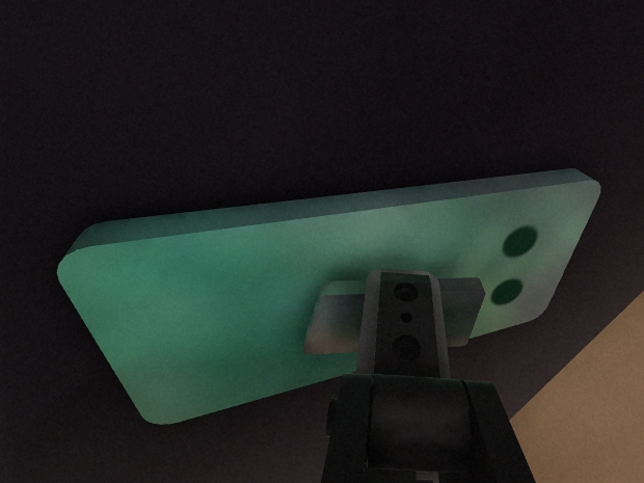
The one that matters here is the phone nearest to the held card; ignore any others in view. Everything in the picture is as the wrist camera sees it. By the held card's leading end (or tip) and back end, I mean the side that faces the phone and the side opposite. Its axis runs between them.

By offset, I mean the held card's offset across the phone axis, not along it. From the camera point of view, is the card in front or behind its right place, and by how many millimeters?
In front, 4.4 mm

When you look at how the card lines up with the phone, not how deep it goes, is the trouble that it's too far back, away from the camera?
No

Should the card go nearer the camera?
No

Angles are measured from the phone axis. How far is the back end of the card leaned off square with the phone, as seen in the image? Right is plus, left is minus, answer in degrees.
-13°

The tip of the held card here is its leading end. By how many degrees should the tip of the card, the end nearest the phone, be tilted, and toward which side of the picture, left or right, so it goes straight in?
13° to the left

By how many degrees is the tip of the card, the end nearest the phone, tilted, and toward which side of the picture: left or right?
13° to the right

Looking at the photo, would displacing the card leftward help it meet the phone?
No

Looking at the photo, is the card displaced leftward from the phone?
Yes

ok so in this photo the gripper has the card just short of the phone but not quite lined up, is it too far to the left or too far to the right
too far to the left
